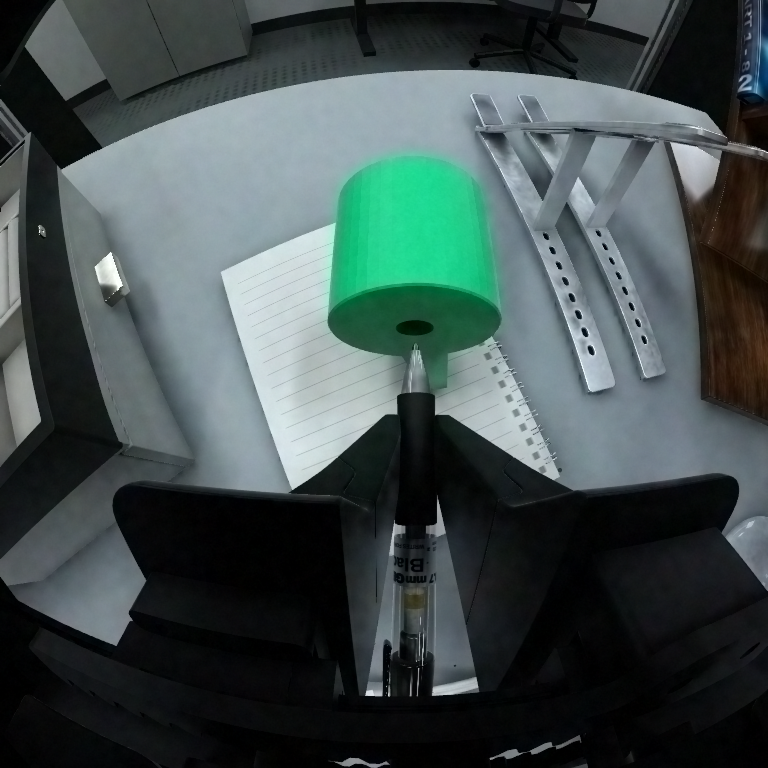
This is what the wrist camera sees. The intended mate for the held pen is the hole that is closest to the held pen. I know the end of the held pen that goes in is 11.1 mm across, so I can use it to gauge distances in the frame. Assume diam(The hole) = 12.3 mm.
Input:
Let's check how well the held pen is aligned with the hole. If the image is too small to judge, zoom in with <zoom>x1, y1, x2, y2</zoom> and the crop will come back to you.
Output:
<zoom>320, 280, 510, 470</zoom>
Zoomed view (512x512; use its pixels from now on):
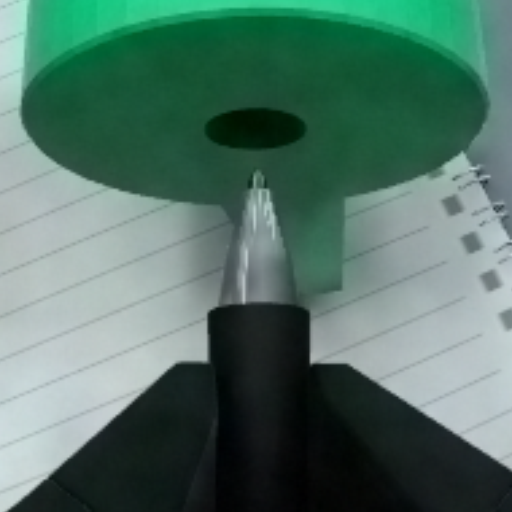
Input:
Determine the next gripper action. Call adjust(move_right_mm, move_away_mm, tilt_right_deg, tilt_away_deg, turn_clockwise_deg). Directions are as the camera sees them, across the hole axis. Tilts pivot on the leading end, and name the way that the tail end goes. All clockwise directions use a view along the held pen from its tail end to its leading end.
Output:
adjust(-0.2, 4.6, 0, -1, 0)
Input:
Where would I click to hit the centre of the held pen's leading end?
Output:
(257, 168)
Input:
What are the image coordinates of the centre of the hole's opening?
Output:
(255, 130)
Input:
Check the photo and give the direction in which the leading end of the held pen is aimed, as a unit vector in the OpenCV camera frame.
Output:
[0.01, -0.97, 0.25]
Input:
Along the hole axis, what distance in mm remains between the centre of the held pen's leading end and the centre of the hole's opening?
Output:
6.7 mm
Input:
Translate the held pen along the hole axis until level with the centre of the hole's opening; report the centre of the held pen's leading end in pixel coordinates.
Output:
(256, 114)
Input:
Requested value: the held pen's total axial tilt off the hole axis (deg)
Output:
1°
